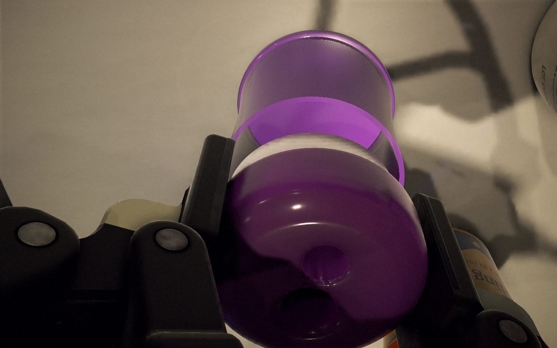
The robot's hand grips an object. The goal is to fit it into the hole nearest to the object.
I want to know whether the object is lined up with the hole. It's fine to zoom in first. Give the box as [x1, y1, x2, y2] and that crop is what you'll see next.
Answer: [170, 0, 490, 320]
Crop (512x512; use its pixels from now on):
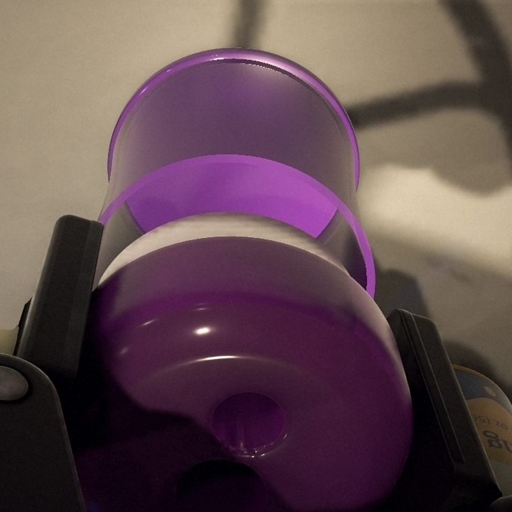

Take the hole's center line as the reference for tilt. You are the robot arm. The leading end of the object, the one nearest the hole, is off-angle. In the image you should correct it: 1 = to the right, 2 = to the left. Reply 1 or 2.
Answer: 1

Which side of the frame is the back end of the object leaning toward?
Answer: Right

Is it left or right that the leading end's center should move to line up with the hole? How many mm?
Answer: 0.1 mm right

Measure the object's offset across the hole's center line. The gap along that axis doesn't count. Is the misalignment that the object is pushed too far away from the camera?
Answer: Yes

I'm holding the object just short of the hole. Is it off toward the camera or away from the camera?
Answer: It's off away from the camera.
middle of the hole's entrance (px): (227, 288)
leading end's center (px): (224, 333)
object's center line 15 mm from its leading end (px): (227, 398)
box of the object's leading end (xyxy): [88, 212, 362, 437]
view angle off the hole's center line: 32 degrees
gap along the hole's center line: 6.4 mm
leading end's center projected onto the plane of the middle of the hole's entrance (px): (225, 308)
